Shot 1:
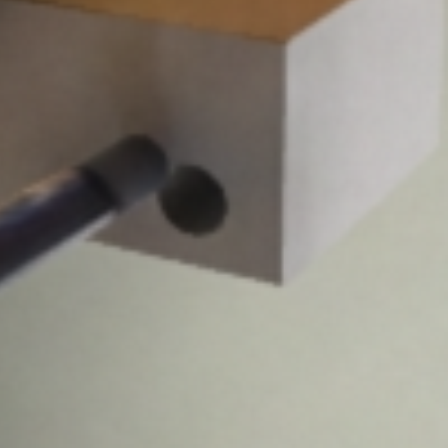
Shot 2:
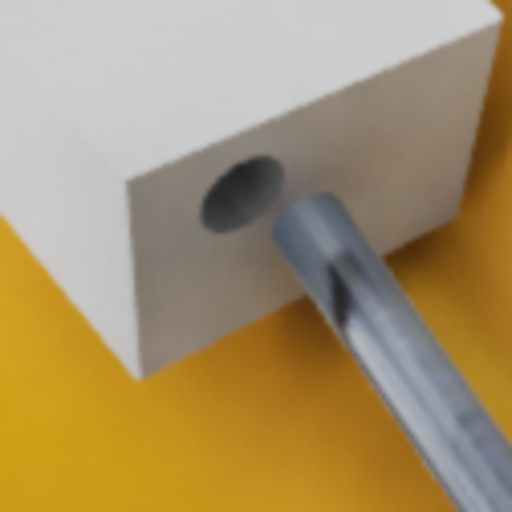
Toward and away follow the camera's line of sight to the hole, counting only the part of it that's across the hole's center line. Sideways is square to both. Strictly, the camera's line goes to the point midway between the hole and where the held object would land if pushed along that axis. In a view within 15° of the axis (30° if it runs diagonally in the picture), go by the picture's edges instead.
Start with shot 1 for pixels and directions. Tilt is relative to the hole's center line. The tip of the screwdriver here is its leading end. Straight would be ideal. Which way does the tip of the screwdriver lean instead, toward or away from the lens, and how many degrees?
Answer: Away from the lens, 7°
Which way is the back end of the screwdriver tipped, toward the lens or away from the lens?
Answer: Toward the lens
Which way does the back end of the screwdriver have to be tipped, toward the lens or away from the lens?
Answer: Away from the lens
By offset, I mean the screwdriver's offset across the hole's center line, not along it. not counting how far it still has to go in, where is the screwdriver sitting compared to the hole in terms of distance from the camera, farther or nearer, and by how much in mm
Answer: farther, 1.4 mm
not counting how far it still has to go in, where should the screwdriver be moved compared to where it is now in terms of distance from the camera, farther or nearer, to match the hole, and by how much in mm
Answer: nearer, 1.4 mm
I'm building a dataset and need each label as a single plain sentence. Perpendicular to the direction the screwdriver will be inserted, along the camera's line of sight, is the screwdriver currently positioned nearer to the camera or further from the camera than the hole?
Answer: It is positioned further from the camera.
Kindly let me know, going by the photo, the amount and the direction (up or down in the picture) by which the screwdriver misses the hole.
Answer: Up, 6.4 mm
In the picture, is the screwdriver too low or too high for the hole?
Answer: It's too high in the picture.
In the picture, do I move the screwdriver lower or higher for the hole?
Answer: Move it lower in the picture.
